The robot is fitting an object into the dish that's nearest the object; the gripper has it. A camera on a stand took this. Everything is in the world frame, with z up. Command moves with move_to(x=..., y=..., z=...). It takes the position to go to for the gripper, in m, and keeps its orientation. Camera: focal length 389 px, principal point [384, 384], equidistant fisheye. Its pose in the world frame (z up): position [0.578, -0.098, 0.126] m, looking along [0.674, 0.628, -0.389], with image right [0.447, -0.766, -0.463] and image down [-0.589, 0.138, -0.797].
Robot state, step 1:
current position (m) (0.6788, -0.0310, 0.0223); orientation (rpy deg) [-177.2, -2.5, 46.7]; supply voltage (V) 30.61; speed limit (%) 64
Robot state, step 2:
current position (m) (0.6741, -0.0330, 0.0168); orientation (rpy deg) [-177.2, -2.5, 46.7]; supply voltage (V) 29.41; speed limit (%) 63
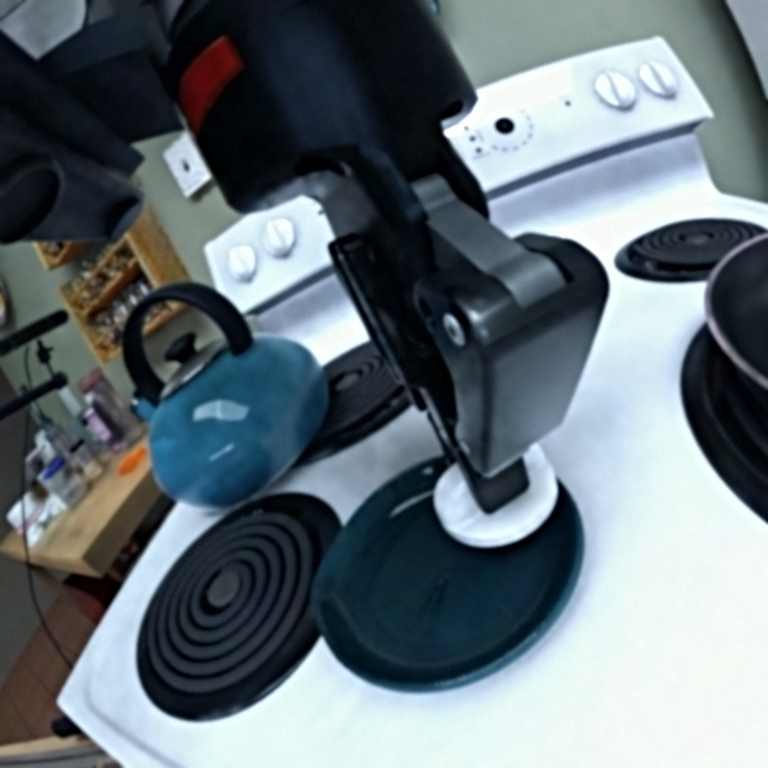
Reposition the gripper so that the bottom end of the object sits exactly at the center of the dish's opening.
move_to(x=0.6522, y=-0.0062, z=0.0063)
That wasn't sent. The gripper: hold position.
move_to(x=0.6741, y=-0.0330, z=0.0168)
